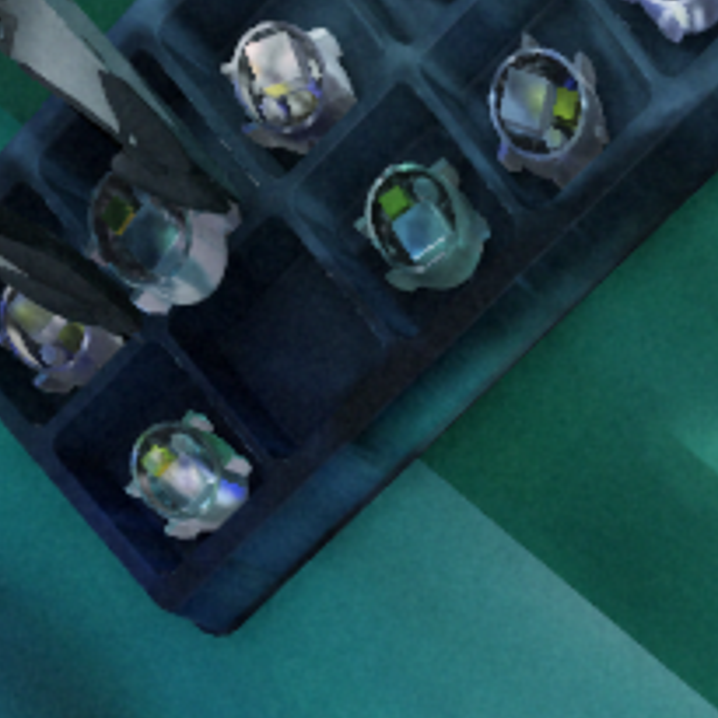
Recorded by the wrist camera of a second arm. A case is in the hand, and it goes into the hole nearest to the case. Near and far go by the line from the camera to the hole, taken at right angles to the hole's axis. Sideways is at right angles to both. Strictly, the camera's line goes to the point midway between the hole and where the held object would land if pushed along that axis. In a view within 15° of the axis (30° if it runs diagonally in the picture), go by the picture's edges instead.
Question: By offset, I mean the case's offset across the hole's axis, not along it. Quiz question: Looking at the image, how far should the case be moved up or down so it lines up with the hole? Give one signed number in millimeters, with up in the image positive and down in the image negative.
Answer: -10 mm
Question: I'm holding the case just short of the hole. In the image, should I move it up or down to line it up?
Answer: down
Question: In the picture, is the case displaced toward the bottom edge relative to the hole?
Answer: No
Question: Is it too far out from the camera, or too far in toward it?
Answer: Too far out from the camera, 13 mm.
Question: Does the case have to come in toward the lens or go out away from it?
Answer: in
